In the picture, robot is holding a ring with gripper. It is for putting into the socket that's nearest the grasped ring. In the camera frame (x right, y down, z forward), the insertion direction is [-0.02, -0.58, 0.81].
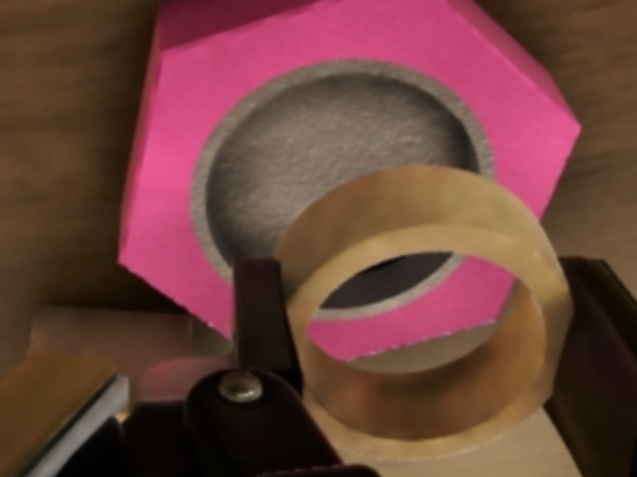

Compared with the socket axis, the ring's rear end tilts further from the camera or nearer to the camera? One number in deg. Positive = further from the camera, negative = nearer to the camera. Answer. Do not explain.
0

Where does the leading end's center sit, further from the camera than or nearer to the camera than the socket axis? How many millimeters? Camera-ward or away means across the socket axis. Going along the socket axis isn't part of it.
further, 3.6 mm

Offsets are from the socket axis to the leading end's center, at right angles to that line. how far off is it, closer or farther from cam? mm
farther, 3.6 mm

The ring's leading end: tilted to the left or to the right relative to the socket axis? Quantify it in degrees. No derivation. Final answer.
right, 1°

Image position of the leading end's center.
(406, 286)

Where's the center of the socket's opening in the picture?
(342, 199)

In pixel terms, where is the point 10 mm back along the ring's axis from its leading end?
(417, 329)

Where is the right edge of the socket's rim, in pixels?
(479, 163)

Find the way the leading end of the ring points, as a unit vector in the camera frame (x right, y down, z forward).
[-0.01, -0.59, 0.81]

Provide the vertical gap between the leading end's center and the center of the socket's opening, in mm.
21.0 mm

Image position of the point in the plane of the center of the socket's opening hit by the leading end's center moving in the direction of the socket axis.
(384, 208)

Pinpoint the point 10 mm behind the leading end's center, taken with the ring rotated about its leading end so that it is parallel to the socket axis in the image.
(418, 329)
